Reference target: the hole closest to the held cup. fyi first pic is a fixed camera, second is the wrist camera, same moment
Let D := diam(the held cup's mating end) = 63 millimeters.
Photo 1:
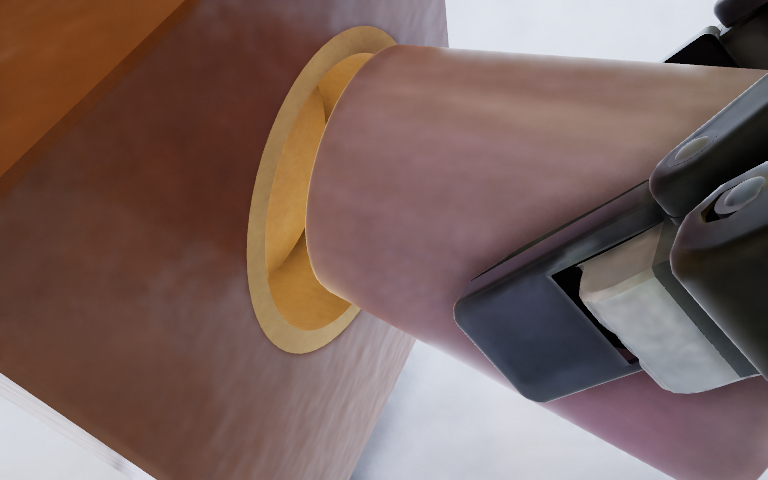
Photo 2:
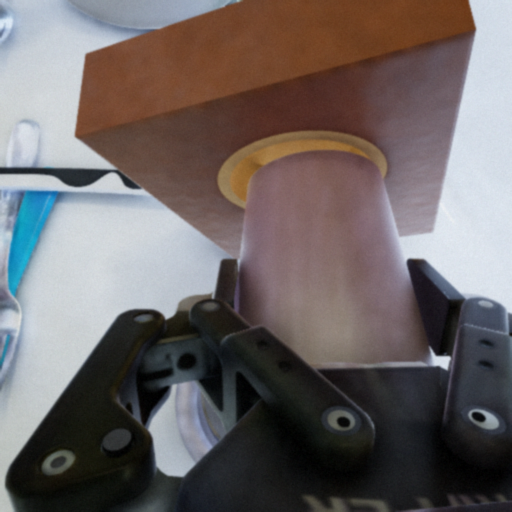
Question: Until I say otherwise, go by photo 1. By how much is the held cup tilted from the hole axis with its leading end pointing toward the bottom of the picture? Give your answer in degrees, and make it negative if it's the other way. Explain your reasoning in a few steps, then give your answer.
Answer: Leading end at (368, 172)
30 mm back along its center line: (494, 209)
If it were straight, that would be at (495, 203)
The difference has a component of 5.9 px toward the bottom of the picture
At about 4.79 px/mm, that's 5.9 / 4.79 = 1.2 mm
Its rear end leans asin(1.2 / 30) = 2° that way, so its leading end points toward the top of the picture
Final answer: -2

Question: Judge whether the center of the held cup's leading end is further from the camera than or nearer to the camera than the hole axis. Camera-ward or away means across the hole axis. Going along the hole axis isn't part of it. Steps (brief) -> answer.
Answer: Photo 1: leading end at (368, 172), hole at (348, 197)
Photo 2: leading end at (312, 181), hole at (300, 181)
Let g be the gap along the axis, d the offset away from photo 1's camera, and s the offset downward in photo 1
s ≈ -6.6 mm
In photo 1 it looks 2.9 mm out along the axis: 0.9 g + 0.44 d + 0.01 s = 2.9
In photo 2 it looks 5.2 mm across the axis (right is positive): 0.74 d - 0.67 s = 5.2
Solving: g = 2.8 mm, d = 1.1 mm
Final answer: Further

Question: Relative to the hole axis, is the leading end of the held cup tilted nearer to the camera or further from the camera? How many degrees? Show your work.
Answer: If it were straight, the held cup would be seen about 65° from end-on
It's seen about 67° from end-on
Its rear end leans 67 - 65 = 2° further from the camera, so its leading end points nearer to the camera
Final answer: Nearer, 2°

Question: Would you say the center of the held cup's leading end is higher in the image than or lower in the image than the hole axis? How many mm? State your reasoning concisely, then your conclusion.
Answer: Leading end at (368, 172), hole at (348, 197)
Gap along the axis ≈ 2.8 mm
Pushed straight in, it lands at (357, 169)
Its miss has a component of 29.1 px toward the top of the picture
Scale that way ≈ 4.39 px/mm
Offset = 29.1 / 4.39 = 6.6 mm
Final answer: Higher, 6.6 mm
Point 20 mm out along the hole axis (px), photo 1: (429, 218)
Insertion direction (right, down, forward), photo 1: [-0.89, -0.26, 0.37]
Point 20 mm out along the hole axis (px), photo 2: (303, 222)
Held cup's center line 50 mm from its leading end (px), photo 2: (321, 295)
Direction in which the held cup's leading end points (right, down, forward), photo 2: [-0.03, -0.96, 0.27]
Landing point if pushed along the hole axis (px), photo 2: (312, 175)
